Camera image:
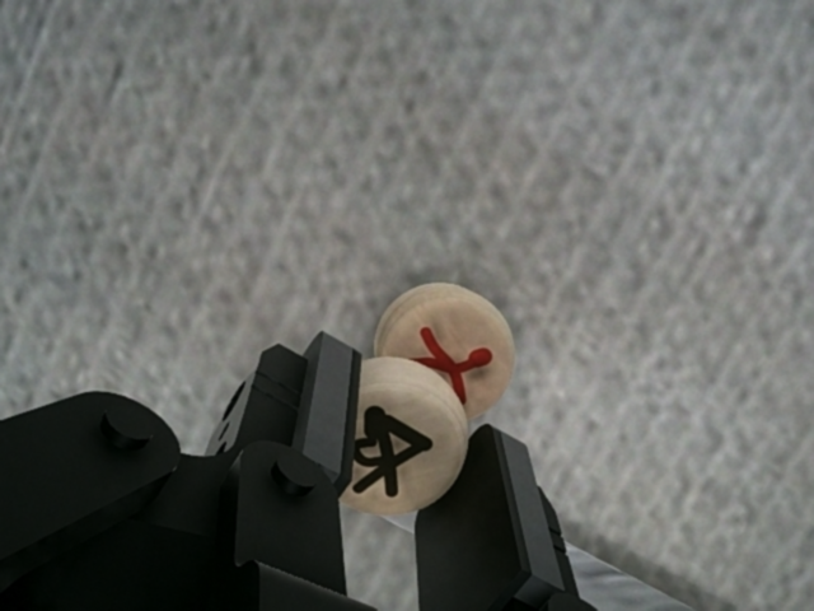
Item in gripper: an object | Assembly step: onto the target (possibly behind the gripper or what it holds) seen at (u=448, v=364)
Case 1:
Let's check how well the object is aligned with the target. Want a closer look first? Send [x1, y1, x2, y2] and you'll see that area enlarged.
[140, 170, 530, 560]
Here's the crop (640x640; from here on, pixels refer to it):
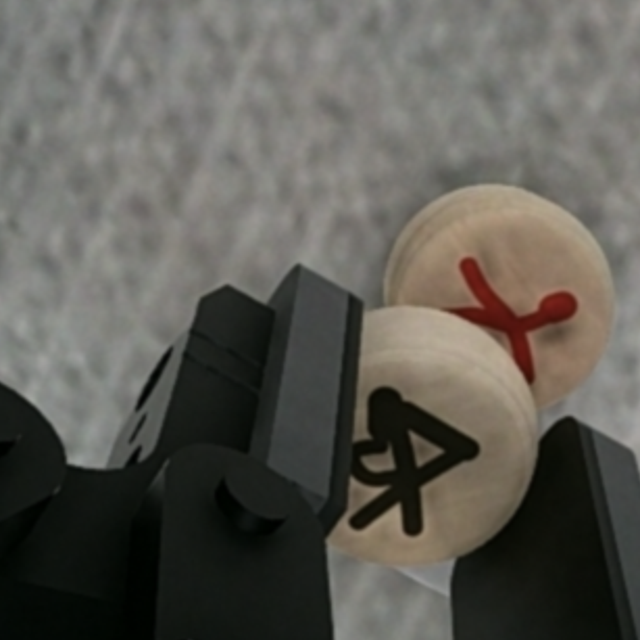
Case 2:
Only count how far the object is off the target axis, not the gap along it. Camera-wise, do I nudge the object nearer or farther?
nearer
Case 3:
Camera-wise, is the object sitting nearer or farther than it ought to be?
farther
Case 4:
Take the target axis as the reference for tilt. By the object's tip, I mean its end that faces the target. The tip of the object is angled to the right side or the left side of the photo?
It is angled to the right side.
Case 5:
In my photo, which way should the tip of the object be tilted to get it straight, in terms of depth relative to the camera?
Away from the camera
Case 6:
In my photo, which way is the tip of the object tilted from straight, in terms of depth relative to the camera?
Toward the camera
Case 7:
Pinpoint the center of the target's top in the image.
[505, 318]
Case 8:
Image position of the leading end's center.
[406, 407]
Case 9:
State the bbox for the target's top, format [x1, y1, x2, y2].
[397, 213, 611, 419]
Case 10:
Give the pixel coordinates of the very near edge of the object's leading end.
[387, 300]
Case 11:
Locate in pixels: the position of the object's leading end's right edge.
[524, 391]
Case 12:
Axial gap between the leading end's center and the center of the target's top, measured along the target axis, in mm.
15.3 mm
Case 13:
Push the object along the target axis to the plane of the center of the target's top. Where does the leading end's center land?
[404, 359]
